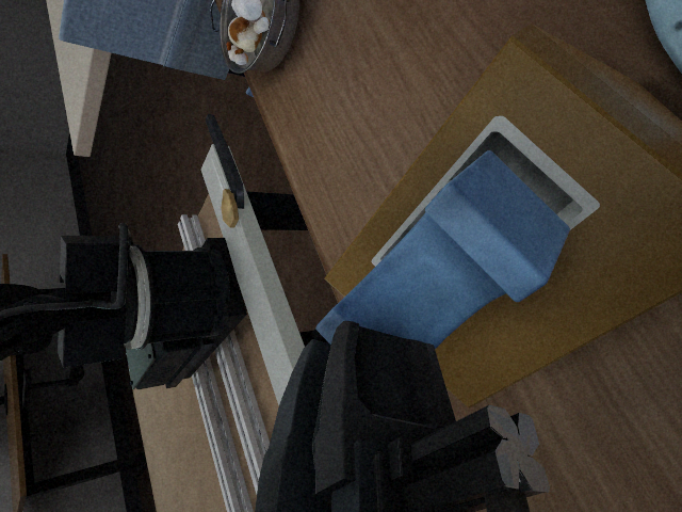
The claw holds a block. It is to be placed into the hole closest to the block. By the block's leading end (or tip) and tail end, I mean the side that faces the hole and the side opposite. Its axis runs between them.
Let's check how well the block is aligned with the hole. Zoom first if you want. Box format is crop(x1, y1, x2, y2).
crop(262, 0, 682, 420)
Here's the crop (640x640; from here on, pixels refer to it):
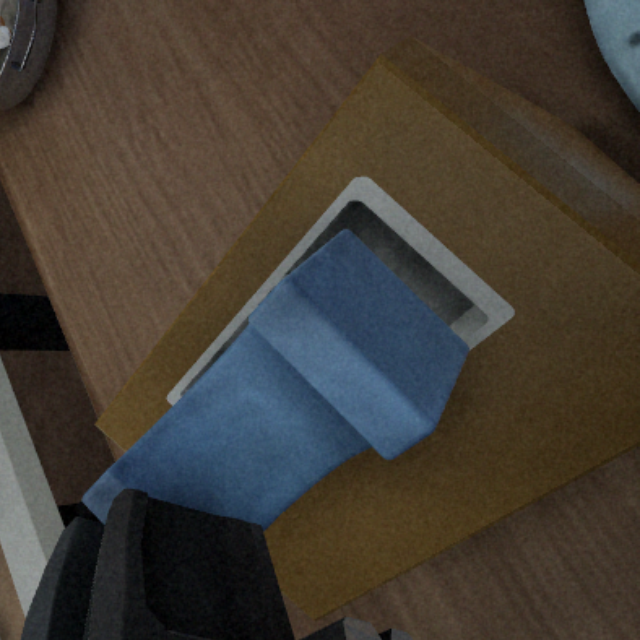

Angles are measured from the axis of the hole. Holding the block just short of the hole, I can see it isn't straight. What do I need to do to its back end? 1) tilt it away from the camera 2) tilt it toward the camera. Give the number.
1

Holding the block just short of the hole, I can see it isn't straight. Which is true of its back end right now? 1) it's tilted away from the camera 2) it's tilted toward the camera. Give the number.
2

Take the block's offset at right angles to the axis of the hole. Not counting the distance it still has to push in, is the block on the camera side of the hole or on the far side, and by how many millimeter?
On the camera side, 5 mm.

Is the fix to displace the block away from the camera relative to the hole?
Yes

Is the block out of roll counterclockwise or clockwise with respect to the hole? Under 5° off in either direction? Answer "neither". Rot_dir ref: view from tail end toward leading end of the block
neither

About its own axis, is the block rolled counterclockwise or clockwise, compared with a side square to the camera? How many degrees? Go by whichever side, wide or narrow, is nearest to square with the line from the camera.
10° clockwise
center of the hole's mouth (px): (311, 362)
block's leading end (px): (290, 394)
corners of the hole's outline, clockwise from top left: (353, 195), (496, 315), (279, 488), (176, 397)
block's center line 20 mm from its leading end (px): (255, 443)
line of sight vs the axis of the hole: 33°
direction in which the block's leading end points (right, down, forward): [0.49, -0.42, 0.77]
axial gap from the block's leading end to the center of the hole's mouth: 21 mm
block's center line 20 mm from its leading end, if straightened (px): (252, 451)
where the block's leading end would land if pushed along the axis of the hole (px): (322, 346)
